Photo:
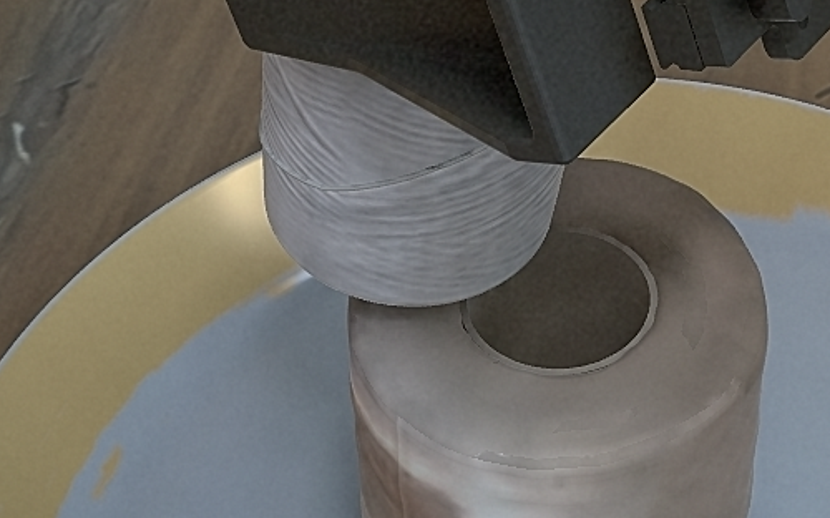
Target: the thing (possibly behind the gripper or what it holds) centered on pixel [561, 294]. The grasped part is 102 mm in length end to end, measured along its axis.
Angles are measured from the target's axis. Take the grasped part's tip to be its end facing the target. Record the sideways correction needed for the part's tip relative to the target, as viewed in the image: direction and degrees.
Right, 7°

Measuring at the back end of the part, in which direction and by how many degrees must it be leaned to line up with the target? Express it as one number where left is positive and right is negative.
+7°

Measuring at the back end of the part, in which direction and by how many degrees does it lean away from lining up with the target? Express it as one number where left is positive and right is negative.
-7°

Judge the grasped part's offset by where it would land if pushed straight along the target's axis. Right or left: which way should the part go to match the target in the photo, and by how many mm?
Right, 25.4 mm

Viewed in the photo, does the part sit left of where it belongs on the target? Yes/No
Yes

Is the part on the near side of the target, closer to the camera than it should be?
No

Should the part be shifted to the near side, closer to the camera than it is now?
Yes

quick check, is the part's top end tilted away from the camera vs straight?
no

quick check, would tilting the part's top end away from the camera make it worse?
no
